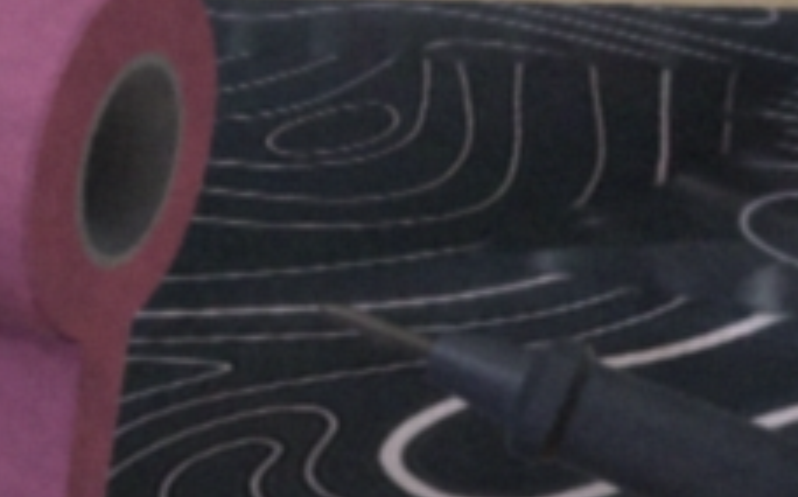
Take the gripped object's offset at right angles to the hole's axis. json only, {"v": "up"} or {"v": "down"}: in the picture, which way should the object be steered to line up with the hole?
{"v": "up"}

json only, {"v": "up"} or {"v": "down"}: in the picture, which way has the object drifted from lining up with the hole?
{"v": "down"}

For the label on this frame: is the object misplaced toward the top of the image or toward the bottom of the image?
Bottom

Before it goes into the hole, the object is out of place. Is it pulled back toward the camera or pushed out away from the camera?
Pushed out

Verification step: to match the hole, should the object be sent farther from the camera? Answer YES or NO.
NO

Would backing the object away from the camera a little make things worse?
Yes

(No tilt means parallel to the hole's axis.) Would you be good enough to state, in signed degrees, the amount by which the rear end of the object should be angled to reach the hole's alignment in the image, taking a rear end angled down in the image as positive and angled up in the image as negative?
-6°

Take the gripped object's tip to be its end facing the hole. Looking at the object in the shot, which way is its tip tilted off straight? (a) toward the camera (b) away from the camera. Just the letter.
a

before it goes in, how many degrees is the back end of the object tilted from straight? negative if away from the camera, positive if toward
-4°
